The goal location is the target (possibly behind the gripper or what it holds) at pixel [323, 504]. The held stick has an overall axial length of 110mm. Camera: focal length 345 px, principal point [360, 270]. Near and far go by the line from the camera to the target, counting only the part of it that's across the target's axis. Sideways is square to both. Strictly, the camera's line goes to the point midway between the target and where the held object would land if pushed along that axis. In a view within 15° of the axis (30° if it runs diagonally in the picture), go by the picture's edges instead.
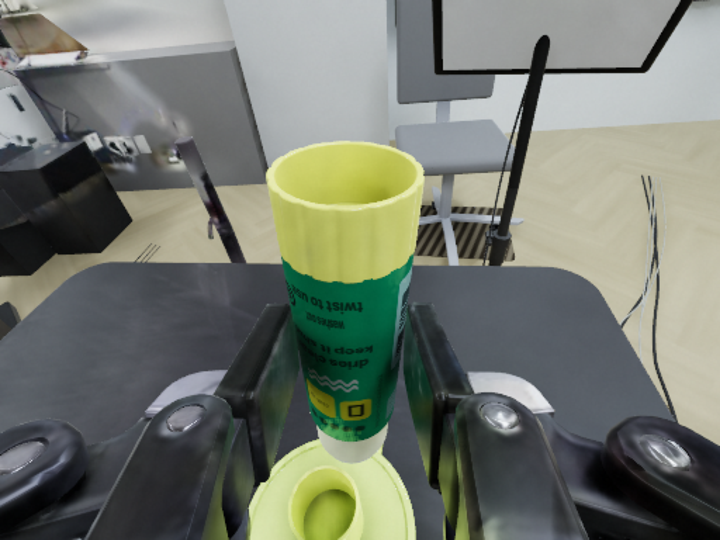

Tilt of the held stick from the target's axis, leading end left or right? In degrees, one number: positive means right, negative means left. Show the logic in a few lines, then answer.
Leading end at [352, 430]
50 mm back along its center line: [350, 355]
If it were straight, that would be at [337, 357]
The difference has a component of 12.8 px right
At about 3.31 px/mm, that's 12.8 / 3.31 = 3.9 mm
Its top leans asin(3.9 / 50) = 4° that way, so its leading end points left
Final answer: -4
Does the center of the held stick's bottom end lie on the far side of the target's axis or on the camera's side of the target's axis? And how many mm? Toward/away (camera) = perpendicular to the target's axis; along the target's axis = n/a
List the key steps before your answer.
Leading end at [352, 430], target at [323, 504]
Gap along the axis ≈ 32.2 mm
Pushed straight in, it lands at [359, 462]
Its miss has a component of 23.3 px away from the camera
Scale that way ≈ 2.45 px/mm
Offset = 23.3 / 2.45 = 9.5 mm
Final answer: 9.5 mm to the far side
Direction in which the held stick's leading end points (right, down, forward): [0.00, 0.76, 0.65]
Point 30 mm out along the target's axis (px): [311, 479]
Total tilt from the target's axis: 5°
